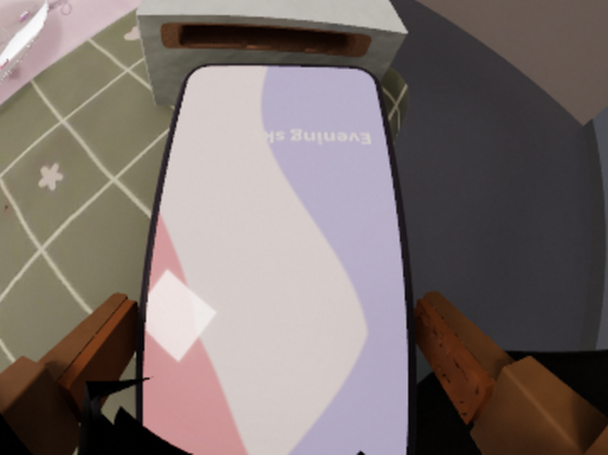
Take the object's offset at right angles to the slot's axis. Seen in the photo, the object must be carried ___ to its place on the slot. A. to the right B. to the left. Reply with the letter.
B
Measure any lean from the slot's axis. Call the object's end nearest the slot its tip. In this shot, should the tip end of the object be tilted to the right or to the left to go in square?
It should be tilted to the left.
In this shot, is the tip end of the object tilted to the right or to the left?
It's tilted to the right.
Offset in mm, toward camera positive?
-2.2 mm
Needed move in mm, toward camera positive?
2.2 mm
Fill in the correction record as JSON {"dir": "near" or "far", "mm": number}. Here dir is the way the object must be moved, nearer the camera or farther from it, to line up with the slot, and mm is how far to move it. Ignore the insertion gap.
{"dir": "near", "mm": 2.2}
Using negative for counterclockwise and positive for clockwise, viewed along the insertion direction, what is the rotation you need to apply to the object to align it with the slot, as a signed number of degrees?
+9°
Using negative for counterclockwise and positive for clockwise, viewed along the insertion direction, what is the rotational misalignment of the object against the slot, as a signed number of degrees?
-9°
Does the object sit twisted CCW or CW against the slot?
It sits twisted 9° CCW.
